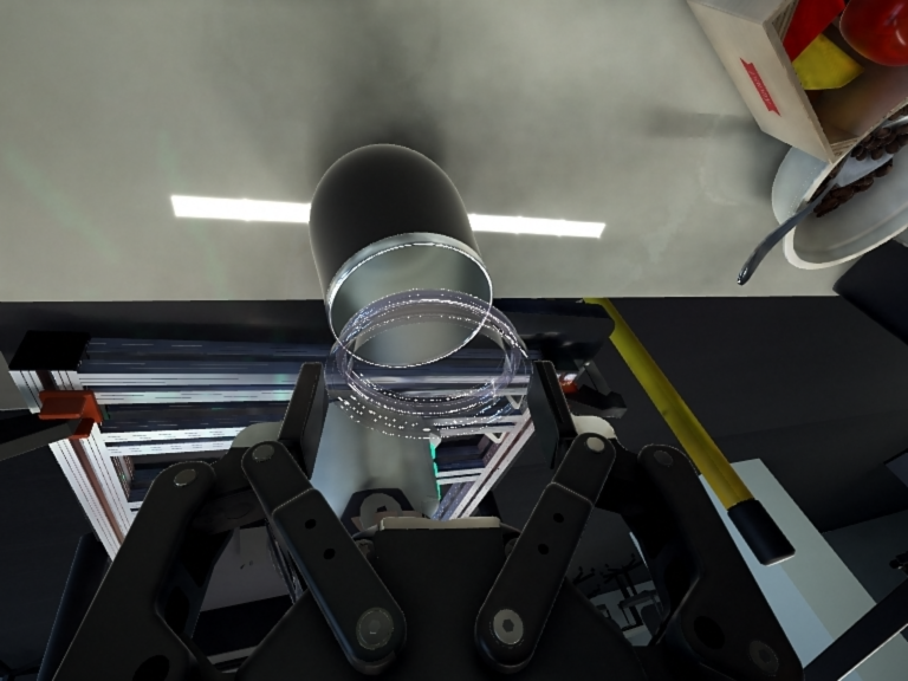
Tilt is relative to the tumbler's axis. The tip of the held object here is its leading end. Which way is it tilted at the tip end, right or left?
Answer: right

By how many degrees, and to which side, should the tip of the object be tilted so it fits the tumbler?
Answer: 12° to the left

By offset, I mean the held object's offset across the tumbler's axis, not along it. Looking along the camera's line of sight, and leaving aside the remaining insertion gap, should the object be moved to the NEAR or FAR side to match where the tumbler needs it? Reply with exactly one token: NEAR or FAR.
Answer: FAR

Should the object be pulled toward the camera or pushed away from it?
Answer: pushed
